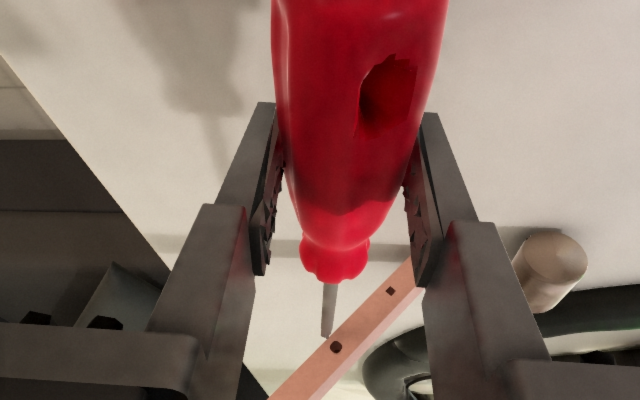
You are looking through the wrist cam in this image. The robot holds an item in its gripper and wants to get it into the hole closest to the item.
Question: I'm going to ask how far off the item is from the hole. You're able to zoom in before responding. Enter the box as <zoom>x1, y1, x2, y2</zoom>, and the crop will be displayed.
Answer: <zoom>290, 280, 390, 380</zoom>
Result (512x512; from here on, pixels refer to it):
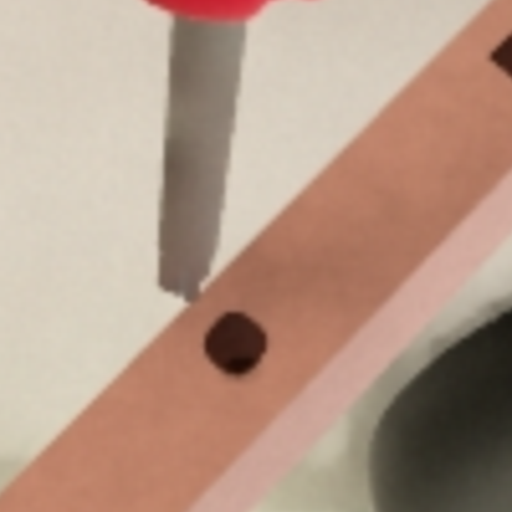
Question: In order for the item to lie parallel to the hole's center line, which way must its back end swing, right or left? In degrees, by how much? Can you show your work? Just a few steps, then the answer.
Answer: Leading end at x=183, y=292
50 mm back along its center line: x=201, y=113
If it were straight, that would be at x=139, y=97
The difference has a component of 58.1 px right
At about 11.97 px/mm, that's 58.1 / 11.97 = 4.9 mm
Its back end leans asin(4.9 / 50) = 6° that way, so its leading end points left
Final answer: left, 6°
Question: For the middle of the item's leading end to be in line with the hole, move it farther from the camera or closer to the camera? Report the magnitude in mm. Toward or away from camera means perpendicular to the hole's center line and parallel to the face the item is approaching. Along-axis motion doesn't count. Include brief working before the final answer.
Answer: Leading end at x=183, y=292, hole at x=235, y=343
Gap along the axis ≈ 6.3 mm
Pushed straight in, it lands at x=187, y=312
Its miss has a component of 41.2 px farther from the camera
Scale that way ≈ 9.66 px/mm
Offset = 41.2 / 9.66 = 4.3 mm
Final answer: closer, 4.3 mm
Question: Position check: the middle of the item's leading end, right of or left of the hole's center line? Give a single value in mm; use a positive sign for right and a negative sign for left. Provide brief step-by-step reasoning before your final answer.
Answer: Leading end at x=183, y=292, hole at x=235, y=343
Gap along the axis ≈ 6.3 mm
Pushed straight in, it lands at x=187, y=312
Its miss has a component of 40.6 px left
Scale that way ≈ 9.64 px/mm
Offset = 40.6 / 9.64 = 4.2 mm
Final answer: -4.2
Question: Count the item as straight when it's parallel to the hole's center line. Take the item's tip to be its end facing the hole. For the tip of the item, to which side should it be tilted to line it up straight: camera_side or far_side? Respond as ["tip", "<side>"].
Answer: ["tip", "camera_side"]
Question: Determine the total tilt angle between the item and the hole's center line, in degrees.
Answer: 6°
